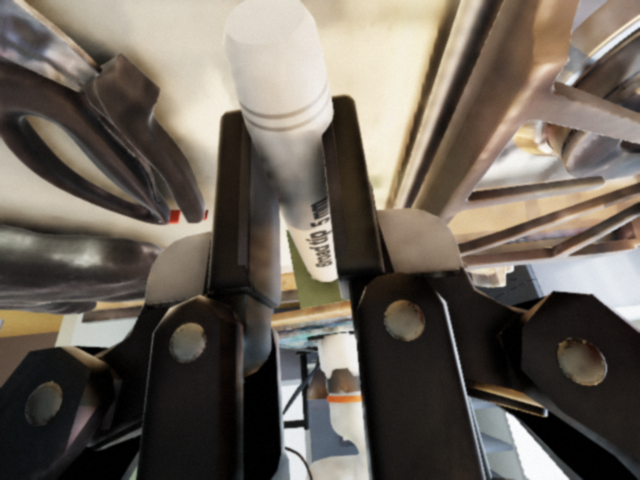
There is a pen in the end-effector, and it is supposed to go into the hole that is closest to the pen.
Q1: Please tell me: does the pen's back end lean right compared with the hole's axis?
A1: no
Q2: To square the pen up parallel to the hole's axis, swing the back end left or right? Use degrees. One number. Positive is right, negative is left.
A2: 4
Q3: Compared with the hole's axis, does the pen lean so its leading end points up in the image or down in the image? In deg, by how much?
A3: 20° down
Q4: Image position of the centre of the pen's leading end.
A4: (326,263)
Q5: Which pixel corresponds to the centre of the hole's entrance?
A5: (325,264)
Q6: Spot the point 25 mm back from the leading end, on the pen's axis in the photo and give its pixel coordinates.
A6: (321,243)
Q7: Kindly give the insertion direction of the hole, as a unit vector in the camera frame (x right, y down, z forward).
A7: [0.03, 0.04, 1.00]
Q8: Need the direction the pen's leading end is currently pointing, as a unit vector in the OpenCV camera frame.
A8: [0.10, 0.39, 0.92]
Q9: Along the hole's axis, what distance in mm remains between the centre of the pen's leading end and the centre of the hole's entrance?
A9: Can't tell exactly when looking along the axis: about 0 to 15 mm. A look from the side would help.
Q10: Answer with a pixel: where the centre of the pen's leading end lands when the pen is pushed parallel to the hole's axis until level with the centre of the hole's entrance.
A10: (326,263)
